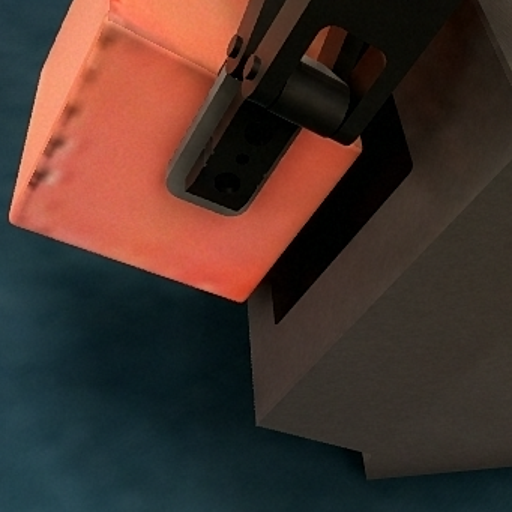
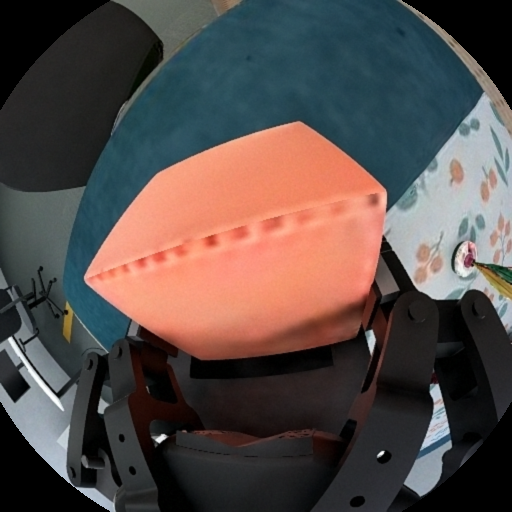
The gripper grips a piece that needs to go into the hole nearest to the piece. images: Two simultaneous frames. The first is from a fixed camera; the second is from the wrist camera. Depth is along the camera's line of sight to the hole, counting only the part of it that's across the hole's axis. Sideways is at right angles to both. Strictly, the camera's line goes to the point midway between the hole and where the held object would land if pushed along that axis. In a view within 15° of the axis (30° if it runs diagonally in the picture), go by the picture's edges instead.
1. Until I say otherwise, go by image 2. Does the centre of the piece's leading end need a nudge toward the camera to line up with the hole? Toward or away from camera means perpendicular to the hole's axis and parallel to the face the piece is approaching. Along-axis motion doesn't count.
yes
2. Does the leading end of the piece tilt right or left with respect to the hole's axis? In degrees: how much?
left, 1°
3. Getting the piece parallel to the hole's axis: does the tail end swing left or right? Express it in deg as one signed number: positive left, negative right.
1
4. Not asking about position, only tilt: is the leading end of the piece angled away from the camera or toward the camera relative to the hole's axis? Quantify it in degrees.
0°
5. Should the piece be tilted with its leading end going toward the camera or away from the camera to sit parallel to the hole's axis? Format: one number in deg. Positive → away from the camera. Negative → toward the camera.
0
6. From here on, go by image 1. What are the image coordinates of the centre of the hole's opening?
(323, 169)
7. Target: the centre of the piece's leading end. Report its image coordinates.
(290, 156)
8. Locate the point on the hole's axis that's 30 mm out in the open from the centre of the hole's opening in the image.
(235, 126)
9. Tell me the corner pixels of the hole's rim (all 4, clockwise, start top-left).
(370, 18), (414, 168), (275, 327), (259, 170)
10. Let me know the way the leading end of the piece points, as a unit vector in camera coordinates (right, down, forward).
[0.78, 0.29, 0.55]
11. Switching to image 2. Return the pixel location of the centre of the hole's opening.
(253, 314)
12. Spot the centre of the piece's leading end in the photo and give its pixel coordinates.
(269, 292)
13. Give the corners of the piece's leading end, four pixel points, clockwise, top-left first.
(212, 261), (322, 234), (357, 338), (200, 361)
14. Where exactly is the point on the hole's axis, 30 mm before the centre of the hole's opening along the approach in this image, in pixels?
(230, 284)
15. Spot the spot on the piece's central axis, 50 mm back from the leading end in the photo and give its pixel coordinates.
(230, 216)
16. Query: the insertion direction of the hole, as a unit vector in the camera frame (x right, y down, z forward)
[0.32, 0.64, 0.70]
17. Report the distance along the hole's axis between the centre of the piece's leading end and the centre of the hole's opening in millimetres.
6 mm
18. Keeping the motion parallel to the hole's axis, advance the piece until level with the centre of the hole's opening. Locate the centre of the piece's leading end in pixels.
(272, 298)
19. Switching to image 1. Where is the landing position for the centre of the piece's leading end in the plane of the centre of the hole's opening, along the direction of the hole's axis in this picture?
(307, 164)
